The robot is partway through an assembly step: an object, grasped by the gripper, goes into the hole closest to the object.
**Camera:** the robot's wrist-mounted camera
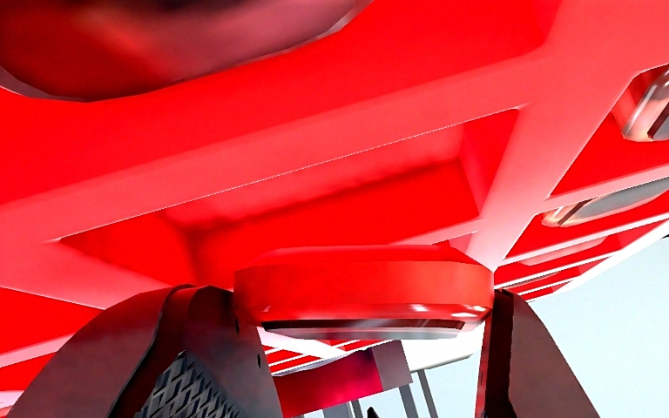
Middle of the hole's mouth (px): [320, 227]
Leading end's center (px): [367, 266]
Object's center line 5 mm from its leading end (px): [368, 301]
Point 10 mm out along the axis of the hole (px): [339, 295]
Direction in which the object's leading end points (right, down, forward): [0.00, -0.97, 0.23]
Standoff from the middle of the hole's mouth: 7.1 mm
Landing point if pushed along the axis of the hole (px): [354, 219]
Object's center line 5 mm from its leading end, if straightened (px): [377, 300]
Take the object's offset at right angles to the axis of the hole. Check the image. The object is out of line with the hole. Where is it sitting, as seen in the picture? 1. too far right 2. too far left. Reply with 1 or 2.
1
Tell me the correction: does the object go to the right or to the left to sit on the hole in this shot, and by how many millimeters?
To the left, 4.9 millimeters
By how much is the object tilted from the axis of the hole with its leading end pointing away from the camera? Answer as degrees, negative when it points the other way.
-1
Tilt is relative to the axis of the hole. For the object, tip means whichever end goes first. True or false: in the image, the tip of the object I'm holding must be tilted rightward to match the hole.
False
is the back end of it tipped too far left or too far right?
left
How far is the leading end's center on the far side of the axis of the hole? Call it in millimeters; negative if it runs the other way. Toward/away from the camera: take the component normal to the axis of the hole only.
0.8
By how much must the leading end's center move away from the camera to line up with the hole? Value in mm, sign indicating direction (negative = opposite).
-0.8
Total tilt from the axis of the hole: 16°
